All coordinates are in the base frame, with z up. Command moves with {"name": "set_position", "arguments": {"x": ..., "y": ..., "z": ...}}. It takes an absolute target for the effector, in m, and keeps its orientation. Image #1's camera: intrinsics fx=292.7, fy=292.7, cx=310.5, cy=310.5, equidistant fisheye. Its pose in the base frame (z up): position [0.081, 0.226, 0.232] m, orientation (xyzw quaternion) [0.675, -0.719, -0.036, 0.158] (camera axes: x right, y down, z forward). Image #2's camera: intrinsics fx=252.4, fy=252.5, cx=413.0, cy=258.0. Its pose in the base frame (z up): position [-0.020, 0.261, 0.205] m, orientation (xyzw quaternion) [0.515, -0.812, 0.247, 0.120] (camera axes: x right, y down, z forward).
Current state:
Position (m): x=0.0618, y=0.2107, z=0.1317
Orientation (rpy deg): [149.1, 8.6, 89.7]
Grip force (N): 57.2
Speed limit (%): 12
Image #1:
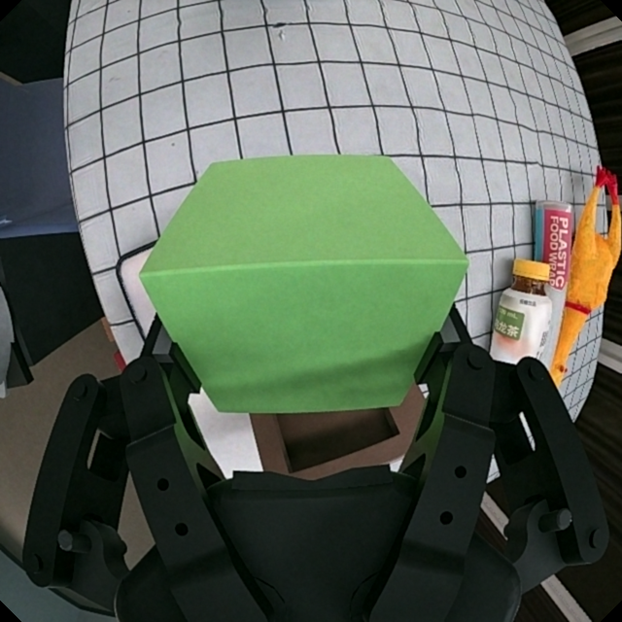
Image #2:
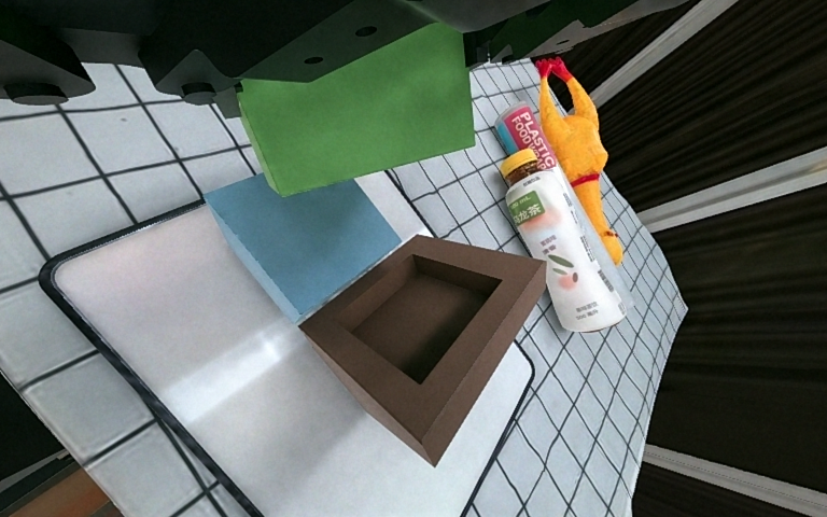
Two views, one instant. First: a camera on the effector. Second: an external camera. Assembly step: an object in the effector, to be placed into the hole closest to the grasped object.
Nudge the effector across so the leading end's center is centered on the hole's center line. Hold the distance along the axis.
{"name": "set_position", "arguments": {"x": 0.0600, "y": 0.2081, "z": 0.1352}}
